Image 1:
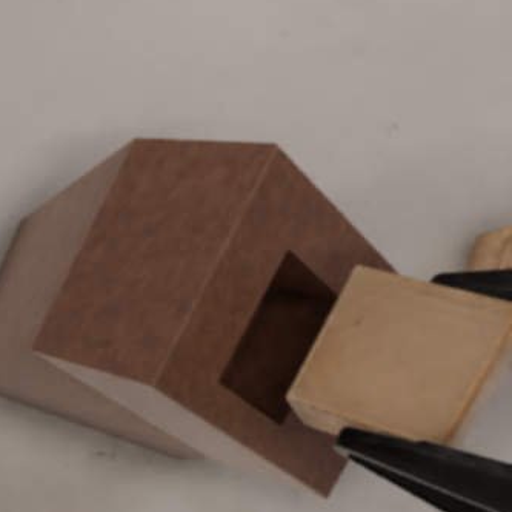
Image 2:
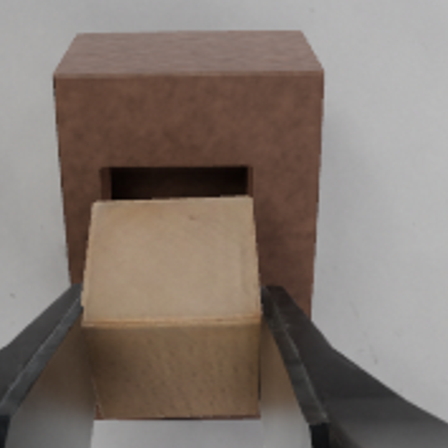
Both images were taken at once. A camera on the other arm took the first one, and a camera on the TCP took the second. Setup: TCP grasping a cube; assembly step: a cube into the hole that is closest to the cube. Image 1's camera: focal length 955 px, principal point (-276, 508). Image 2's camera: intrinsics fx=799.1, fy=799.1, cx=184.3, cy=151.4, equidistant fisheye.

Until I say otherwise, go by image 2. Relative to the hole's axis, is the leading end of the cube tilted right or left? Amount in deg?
Left, 1°
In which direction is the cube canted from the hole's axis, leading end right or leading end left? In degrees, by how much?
Left, 1°
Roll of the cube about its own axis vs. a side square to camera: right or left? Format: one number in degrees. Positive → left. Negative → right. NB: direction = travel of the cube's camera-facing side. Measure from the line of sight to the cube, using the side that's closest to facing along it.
4
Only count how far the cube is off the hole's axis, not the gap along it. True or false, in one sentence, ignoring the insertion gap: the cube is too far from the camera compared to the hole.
False, it is not too far from the camera.
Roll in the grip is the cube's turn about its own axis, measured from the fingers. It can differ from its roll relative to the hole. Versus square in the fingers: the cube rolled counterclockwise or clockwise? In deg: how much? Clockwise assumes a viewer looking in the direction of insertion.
Counterclockwise, 1°
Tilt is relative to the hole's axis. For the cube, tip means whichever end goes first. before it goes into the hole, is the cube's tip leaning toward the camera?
yes
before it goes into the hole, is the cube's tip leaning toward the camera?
yes
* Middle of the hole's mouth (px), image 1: (284, 342)
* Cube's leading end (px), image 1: (326, 349)
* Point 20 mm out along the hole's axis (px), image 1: (371, 361)
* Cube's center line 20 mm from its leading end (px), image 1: (428, 378)
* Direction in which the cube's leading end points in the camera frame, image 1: [-0.69, -0.41, 0.59]
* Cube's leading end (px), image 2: (176, 250)
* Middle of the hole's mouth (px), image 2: (177, 234)
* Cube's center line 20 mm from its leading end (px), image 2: (175, 330)
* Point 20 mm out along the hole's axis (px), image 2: (175, 282)
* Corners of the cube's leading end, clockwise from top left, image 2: (92, 199), (251, 194), (251, 295), (110, 299)
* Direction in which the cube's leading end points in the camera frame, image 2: [0.00, -0.65, 0.76]
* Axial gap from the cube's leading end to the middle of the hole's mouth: 1.10 cm
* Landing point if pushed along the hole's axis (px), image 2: (177, 226)
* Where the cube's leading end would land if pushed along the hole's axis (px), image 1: (280, 339)
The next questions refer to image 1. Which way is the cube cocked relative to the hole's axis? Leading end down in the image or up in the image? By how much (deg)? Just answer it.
Up, 4°
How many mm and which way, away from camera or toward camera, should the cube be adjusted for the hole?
1.9 mm away from the camera.
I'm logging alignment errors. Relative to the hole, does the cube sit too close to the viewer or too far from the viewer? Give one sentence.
It sits too close to the viewer.
